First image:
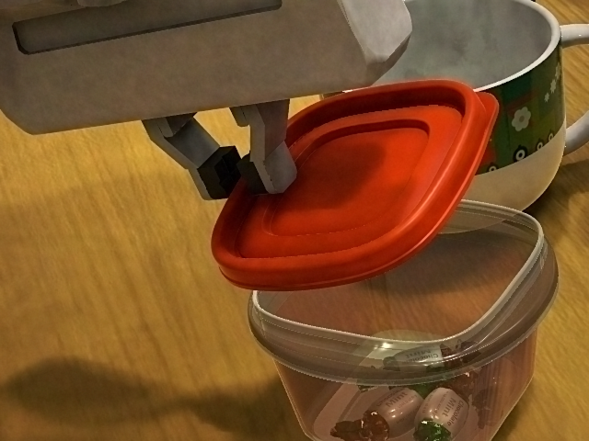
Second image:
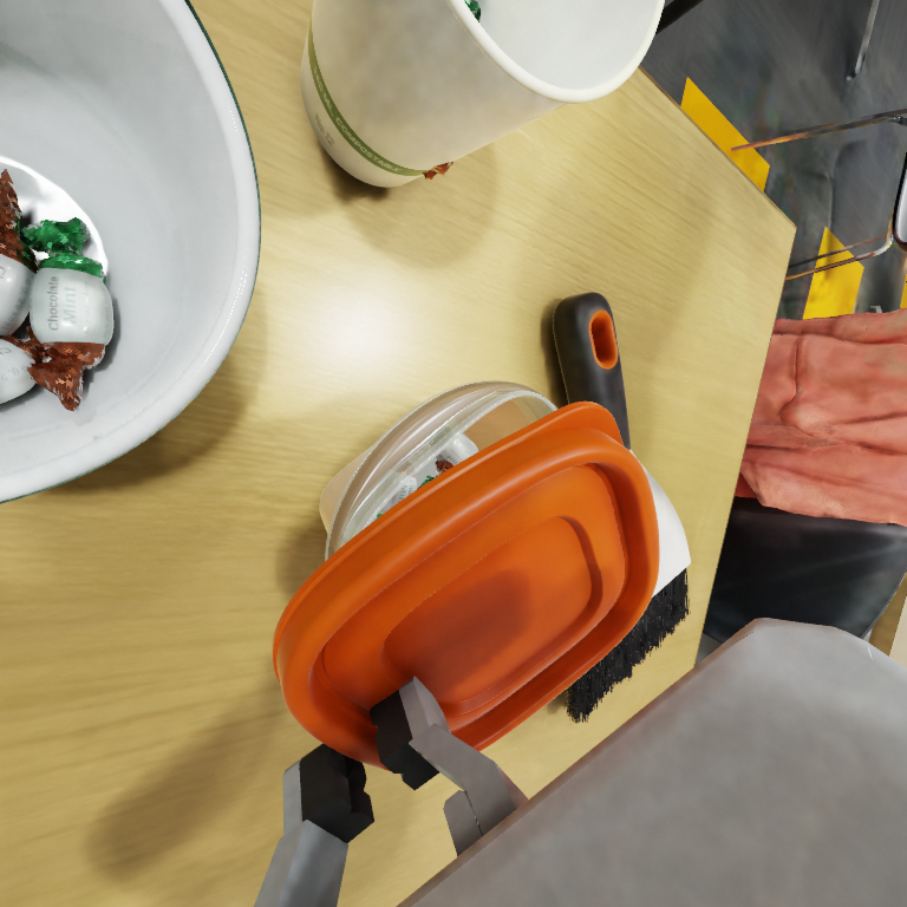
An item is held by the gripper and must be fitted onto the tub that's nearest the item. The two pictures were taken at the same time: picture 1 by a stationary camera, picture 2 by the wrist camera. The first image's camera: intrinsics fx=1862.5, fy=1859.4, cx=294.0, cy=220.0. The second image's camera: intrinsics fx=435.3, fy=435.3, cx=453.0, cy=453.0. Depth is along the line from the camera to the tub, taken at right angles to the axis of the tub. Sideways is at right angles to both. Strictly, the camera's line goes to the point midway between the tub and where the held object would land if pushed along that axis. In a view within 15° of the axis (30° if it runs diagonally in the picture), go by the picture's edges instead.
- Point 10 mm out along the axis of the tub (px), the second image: (522, 561)
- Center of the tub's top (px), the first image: (398, 262)
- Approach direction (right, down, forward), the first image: [0.16, 0.85, 0.51]
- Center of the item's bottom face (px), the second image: (495, 599)
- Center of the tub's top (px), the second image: (505, 551)
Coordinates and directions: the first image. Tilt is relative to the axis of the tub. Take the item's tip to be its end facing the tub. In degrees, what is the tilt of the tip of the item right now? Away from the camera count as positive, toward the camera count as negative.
+4°
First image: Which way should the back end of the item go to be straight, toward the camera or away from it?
Away from the camera, by 4°.
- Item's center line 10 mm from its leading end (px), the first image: (348, 170)
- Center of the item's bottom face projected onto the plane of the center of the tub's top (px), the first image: (368, 239)
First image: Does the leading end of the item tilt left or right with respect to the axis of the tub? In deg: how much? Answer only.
Right, 19°
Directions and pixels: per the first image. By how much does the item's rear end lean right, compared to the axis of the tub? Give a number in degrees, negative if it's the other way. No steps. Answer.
-19
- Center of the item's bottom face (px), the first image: (359, 188)
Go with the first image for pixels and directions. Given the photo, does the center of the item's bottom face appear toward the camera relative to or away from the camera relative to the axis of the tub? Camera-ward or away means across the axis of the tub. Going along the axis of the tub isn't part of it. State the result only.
Away
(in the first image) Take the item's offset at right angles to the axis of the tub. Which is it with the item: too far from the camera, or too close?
Too far from the camera, 21.5 mm.
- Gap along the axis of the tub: 24.8 mm
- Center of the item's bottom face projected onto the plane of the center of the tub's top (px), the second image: (452, 568)
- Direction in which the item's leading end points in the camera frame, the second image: [-0.44, -0.48, 0.76]
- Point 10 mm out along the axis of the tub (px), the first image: (395, 241)
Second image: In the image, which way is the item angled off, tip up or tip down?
Tip up
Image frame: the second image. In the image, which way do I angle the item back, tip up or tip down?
Tip down
